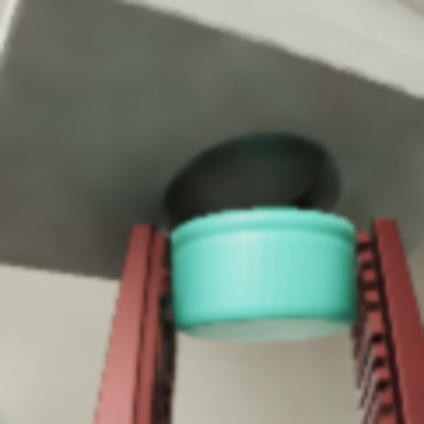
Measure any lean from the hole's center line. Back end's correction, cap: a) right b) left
a

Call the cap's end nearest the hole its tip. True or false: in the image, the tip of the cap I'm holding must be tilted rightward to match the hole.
False

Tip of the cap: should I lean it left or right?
Left.

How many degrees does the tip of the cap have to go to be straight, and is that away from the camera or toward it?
21°, away from the camera

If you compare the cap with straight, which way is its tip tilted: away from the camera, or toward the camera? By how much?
Toward the camera, 21 degrees
